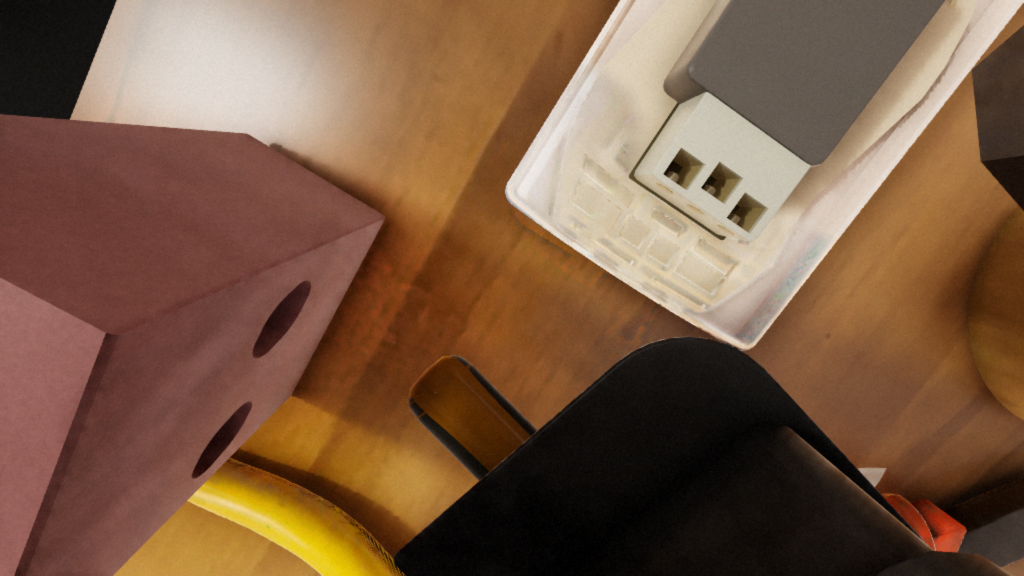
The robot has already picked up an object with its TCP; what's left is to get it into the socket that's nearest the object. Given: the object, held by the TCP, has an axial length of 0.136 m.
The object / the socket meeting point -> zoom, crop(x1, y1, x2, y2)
crop(220, 80, 650, 510)
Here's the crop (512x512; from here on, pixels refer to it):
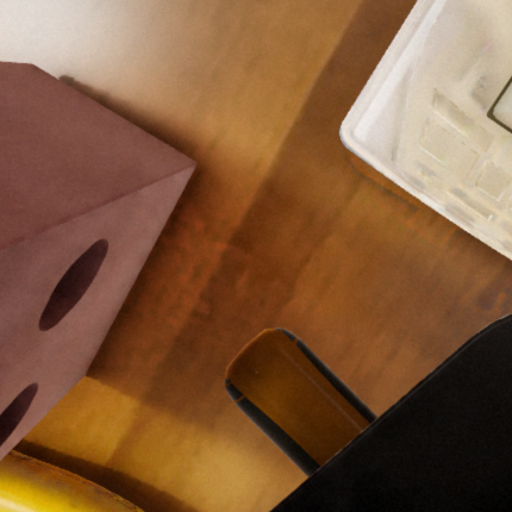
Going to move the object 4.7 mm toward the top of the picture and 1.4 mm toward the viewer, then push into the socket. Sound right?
Not yet. That move goes the wrong way. Swing the object's back end 15° toward the top of the picture, pivoting on its leading end. Move the object 4.7 mm toward the bottom of the picture and 1.4 mm toward the viewer. Then guide it straight in.
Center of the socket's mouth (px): [75, 284]
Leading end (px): [244, 346]
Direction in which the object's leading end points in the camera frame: [-0.69, -0.72, -0.07]
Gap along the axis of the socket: 30.0 mm
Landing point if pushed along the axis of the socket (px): [93, 262]
